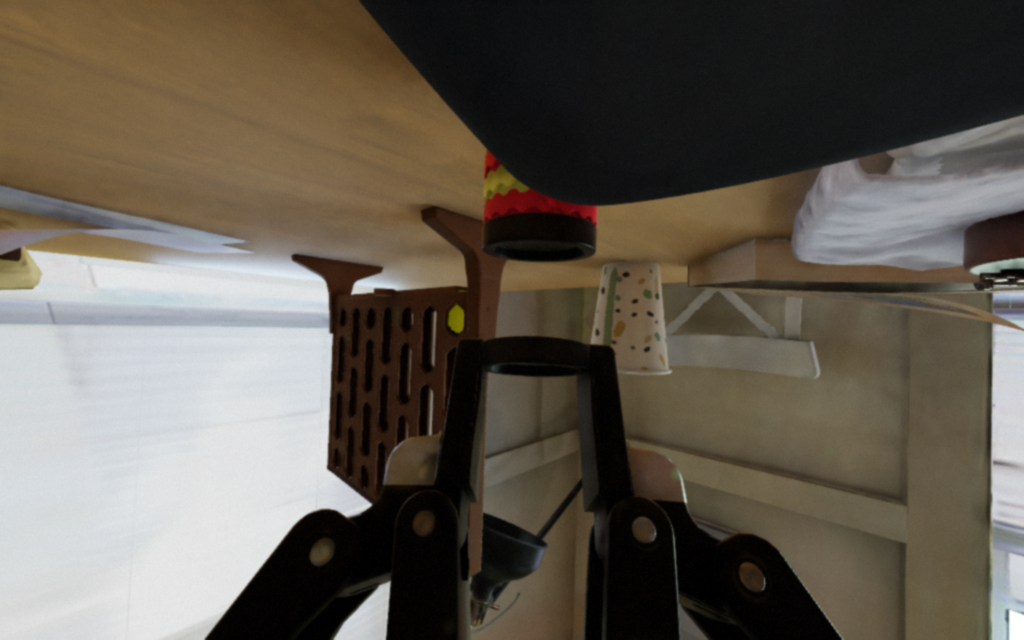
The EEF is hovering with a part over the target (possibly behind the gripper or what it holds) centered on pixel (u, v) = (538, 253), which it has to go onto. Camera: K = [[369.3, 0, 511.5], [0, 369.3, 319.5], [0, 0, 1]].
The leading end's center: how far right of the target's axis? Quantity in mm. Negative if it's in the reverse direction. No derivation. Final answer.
-0.2
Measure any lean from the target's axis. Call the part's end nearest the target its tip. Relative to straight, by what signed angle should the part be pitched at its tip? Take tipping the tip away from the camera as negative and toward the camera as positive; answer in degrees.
+14°
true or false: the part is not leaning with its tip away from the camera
false
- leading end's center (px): [534, 347]
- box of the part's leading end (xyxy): [478, 335, 590, 356]
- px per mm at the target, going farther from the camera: 0.7
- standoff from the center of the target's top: 26.8 mm
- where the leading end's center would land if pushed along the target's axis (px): [537, 251]
